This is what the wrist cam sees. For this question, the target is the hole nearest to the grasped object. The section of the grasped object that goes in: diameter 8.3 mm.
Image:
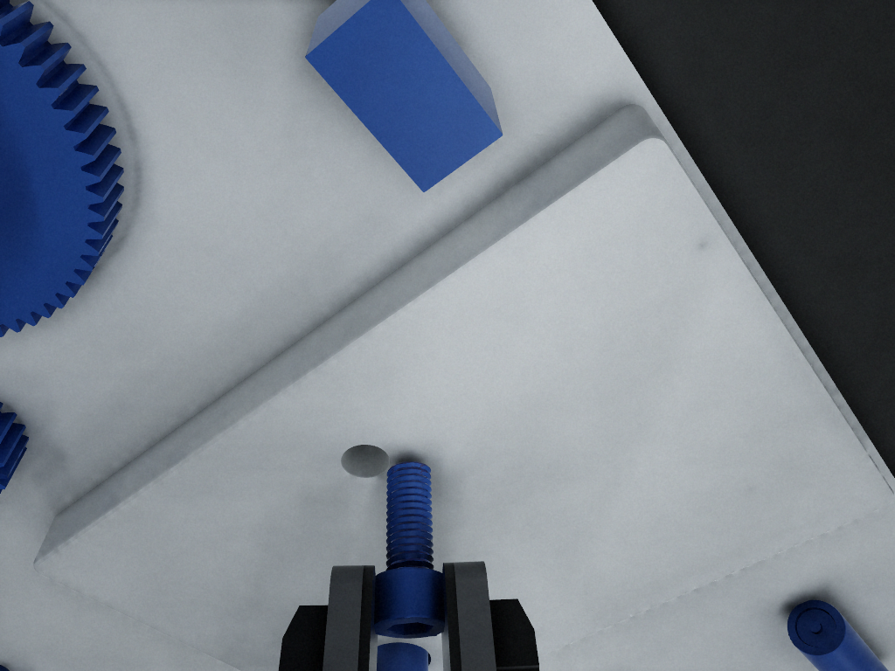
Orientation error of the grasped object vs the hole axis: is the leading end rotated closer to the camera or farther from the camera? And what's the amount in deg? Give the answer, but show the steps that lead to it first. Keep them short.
Leading end at (408, 470)
20 mm back along its center line: (408, 576)
If it were straight, that would be at (409, 561)
The difference has a component of 19.1 px farther from the camera
At about 3.53 px/mm, that's 19.1 / 3.53 = 5.4 mm
Its back end leans asin(5.4 / 20) = 16° that way, so its leading end points closer to the camera
Answer: Closer, 16 degrees
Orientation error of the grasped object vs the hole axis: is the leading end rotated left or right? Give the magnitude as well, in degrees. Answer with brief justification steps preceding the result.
Leading end at (408, 470)
20 mm back along its center line: (408, 576)
If it were straight, that would be at (409, 561)
The difference has a component of 0.2 px right
At about 5.93 px/mm, that's 0.2 / 5.93 = 0.0 mm
Its back end leans asin(0.0 / 20) = 0° that way
Answer: 0 degrees
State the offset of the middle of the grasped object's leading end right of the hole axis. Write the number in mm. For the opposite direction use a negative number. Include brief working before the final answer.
Leading end at (408, 470), hole at (365, 462)
Gap along the axis ≈ 2.3 mm
Pushed straight in, it lands at (408, 460)
Its miss has a component of 43.5 px right
Scale that way ≈ 5.28 px/mm
Offset = 43.5 / 5.28 = 8.2 mm
Answer: 8.2
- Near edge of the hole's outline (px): (365, 445)
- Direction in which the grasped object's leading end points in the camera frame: [-0.03, -0.80, 0.59]
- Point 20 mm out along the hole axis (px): (360, 551)
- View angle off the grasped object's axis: 64 degrees
